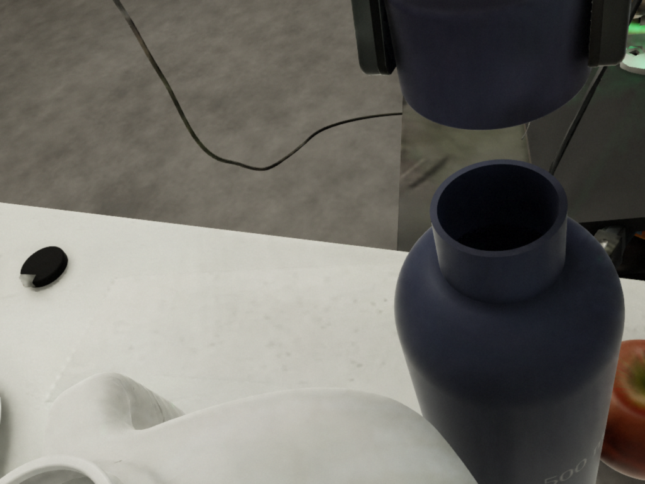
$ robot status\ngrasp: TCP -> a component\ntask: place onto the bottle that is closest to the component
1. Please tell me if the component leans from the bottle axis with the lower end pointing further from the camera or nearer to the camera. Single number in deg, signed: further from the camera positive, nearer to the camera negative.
0

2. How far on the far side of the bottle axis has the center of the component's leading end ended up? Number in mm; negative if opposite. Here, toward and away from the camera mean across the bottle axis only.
3.9

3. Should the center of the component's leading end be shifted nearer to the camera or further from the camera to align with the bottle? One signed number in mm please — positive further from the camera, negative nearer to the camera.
-3.9

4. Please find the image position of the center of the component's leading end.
[492, 71]

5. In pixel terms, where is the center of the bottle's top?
[496, 205]

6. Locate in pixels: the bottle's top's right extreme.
[568, 199]

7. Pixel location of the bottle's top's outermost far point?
[493, 159]

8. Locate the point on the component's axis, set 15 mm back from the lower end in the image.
[488, 12]

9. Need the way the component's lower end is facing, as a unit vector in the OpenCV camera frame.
[0.25, 0.63, 0.73]

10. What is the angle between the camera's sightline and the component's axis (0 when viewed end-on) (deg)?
54 deg

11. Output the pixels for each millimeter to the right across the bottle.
3.8

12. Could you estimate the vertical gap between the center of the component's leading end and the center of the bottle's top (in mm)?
40.9 mm

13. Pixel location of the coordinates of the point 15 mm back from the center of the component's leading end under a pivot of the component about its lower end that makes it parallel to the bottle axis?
[488, 12]

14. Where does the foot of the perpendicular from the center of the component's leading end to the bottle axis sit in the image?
[487, 82]

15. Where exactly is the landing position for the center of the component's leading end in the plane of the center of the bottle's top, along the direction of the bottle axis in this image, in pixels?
[500, 194]

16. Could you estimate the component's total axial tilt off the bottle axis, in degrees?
1 deg
